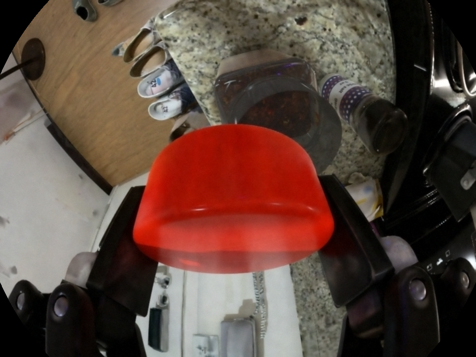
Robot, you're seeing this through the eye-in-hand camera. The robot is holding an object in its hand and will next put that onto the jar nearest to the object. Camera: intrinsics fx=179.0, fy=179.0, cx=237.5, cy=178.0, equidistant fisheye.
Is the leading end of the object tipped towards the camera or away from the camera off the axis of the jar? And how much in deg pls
towards, 5°
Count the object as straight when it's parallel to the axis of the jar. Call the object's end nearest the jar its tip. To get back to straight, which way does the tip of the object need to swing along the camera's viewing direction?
Away from the camera
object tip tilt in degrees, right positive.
2
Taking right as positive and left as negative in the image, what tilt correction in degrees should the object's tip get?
-2°
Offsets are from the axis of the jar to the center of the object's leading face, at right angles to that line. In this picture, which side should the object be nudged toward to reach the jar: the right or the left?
It should be nudged toward the right.
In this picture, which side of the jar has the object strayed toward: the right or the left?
It has strayed toward the left.
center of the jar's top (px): (290, 148)
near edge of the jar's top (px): (281, 91)
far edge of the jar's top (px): (294, 187)
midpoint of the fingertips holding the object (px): (233, 196)
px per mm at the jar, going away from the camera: 1.9
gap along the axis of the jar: 2.0 cm
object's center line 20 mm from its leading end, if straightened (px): (235, 249)
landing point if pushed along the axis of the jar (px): (231, 158)
